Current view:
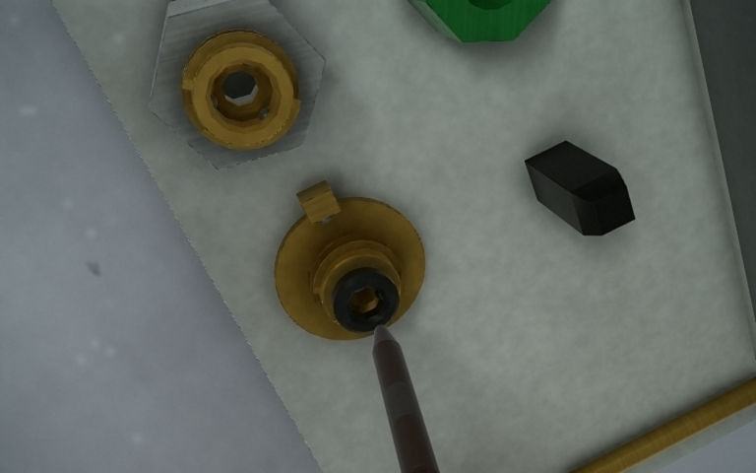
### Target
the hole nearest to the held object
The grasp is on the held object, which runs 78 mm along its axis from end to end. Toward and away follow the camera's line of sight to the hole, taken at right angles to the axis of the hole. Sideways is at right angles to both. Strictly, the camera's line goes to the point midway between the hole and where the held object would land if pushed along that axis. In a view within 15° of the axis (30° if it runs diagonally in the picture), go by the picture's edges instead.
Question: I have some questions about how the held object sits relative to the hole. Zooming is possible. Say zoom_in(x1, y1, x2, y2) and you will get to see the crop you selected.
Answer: zoom_in(290, 250, 460, 420)
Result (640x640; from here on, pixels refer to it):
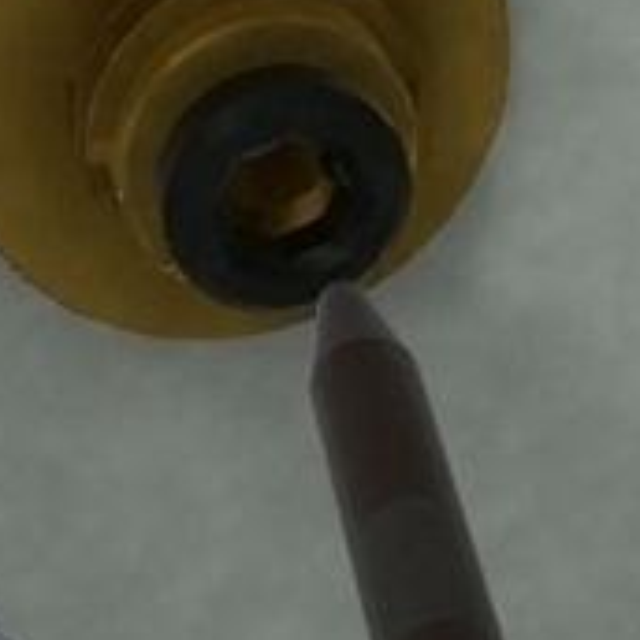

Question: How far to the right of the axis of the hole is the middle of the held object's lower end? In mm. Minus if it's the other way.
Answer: 0

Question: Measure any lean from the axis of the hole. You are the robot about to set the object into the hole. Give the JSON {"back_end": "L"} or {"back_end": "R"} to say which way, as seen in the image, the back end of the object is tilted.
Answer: {"back_end": "L"}

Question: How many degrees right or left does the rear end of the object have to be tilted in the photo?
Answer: 6° right.

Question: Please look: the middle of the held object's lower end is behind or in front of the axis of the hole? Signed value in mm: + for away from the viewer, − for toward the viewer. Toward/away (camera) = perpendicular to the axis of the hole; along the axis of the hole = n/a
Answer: 7
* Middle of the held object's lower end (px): (342, 300)
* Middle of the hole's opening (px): (292, 208)
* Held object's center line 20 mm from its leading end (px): (387, 465)
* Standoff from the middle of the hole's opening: 2 mm
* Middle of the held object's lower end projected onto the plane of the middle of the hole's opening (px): (334, 286)
